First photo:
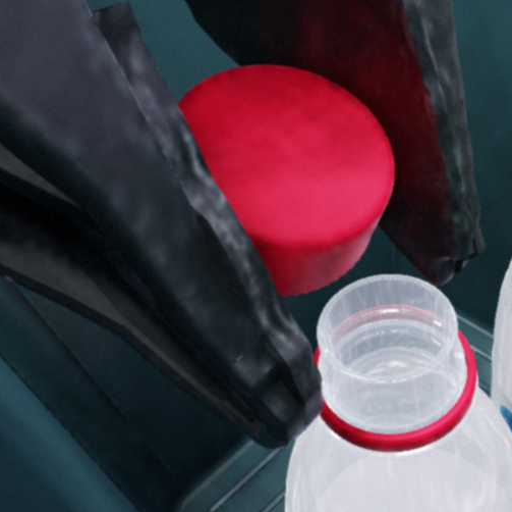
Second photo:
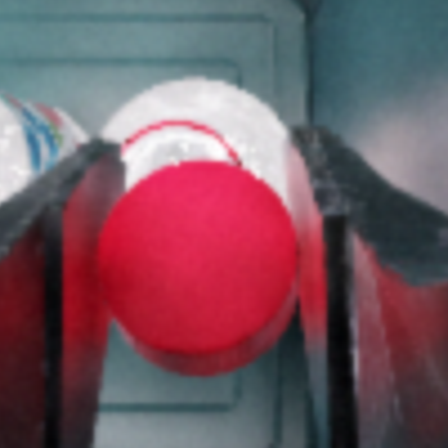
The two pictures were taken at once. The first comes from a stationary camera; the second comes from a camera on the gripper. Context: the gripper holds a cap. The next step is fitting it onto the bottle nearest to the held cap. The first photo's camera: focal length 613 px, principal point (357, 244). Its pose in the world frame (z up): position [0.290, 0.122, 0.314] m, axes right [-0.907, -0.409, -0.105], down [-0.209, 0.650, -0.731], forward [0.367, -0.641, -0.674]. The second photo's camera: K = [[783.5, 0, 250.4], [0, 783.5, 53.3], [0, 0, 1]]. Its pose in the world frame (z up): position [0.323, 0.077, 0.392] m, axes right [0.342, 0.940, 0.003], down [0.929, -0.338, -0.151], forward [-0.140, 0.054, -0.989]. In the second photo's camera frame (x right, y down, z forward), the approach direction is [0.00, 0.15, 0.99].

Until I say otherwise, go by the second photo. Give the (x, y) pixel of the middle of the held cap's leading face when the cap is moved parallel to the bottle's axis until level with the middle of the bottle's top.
(212, 259)

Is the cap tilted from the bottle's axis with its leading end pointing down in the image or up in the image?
down

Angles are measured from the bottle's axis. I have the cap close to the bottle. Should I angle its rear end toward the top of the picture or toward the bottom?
Bottom

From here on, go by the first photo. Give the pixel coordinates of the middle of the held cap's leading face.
(272, 201)

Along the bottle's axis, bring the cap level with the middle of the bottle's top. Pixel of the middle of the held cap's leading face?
(301, 317)

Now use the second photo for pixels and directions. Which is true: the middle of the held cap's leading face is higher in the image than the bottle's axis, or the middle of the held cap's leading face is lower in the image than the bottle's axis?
lower

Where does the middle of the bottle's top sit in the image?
(170, 193)

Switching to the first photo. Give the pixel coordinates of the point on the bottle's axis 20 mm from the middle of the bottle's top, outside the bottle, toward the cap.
(376, 239)

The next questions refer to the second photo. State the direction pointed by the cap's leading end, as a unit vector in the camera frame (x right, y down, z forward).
[0.05, 0.57, 0.82]

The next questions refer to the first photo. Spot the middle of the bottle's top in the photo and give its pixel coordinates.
(386, 323)

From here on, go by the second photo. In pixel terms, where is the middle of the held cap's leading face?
(204, 276)

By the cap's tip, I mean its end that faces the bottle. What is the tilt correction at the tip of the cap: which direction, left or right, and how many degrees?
Left, 3°

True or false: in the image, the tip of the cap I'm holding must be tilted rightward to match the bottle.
False

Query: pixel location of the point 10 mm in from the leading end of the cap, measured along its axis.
(198, 255)

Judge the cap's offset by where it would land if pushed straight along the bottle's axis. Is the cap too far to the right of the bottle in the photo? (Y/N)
Y

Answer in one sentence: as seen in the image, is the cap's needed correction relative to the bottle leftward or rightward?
Its needed correction is leftward.

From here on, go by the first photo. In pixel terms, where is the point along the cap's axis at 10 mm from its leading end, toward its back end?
(282, 160)

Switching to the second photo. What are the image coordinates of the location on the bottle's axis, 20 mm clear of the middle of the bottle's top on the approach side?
(158, 196)

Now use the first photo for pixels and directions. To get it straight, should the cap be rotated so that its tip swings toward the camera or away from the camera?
Toward the camera

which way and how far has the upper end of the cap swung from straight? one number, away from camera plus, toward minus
-20°
